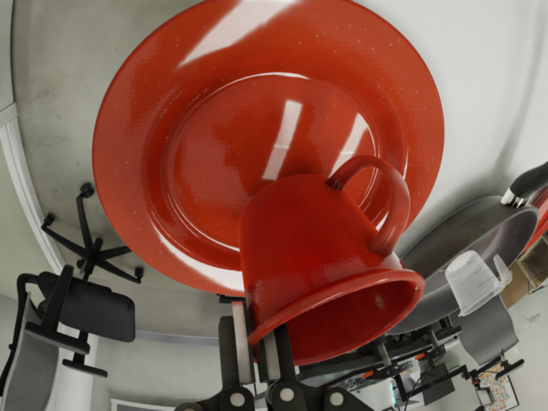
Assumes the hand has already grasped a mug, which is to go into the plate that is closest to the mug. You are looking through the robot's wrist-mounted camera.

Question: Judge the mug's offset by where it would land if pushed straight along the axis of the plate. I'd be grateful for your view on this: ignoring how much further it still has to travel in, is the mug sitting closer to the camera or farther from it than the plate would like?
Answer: farther

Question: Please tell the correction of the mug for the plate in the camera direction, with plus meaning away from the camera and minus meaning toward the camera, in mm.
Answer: -12 mm

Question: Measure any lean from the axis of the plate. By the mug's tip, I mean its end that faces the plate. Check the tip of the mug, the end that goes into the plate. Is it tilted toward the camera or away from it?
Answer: Away from it

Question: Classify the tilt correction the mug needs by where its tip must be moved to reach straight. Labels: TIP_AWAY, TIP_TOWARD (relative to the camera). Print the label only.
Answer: TIP_TOWARD

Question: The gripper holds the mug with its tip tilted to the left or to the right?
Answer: The tip is tilted to the left.

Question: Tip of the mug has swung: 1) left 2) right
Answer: 1

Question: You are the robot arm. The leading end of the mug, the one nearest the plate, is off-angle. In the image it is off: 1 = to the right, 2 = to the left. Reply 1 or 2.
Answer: 2

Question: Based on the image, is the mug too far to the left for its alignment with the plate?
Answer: No

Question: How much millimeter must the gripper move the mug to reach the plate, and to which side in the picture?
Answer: 4 mm to the left

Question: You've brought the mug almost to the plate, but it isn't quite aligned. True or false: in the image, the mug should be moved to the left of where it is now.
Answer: True
